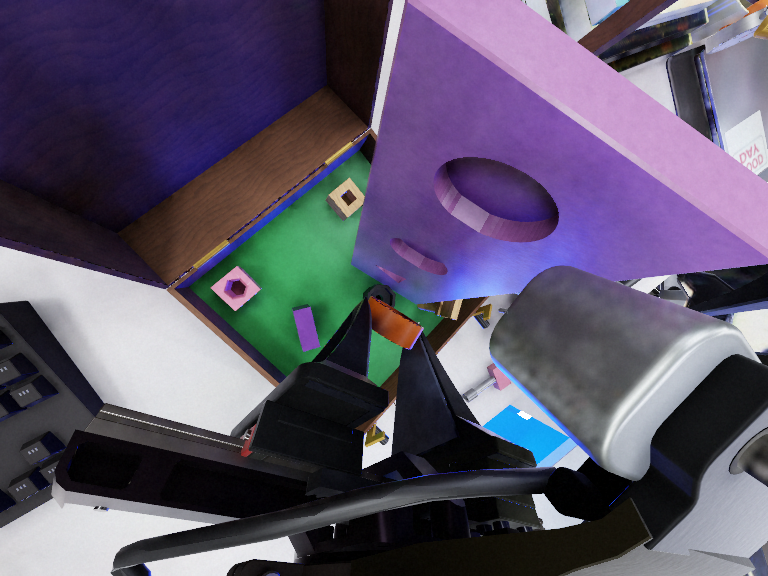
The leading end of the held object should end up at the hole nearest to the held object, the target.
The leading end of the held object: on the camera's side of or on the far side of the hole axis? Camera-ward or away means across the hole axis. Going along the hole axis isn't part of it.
far side

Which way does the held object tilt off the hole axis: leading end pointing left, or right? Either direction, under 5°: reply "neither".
neither

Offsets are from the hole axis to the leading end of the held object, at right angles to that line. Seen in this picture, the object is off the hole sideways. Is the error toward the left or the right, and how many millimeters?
Toward the right, 5 mm

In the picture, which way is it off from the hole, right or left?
right

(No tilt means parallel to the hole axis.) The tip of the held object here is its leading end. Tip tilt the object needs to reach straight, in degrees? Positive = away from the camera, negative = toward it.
+9°

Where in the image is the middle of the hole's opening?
(417, 257)

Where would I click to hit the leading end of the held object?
(397, 311)

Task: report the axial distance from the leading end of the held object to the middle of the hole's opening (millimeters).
30 mm

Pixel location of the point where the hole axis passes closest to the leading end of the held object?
(389, 306)

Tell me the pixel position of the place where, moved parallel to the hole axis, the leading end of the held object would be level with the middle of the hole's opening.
(424, 264)

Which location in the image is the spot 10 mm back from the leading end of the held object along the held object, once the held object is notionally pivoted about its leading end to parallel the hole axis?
(387, 327)
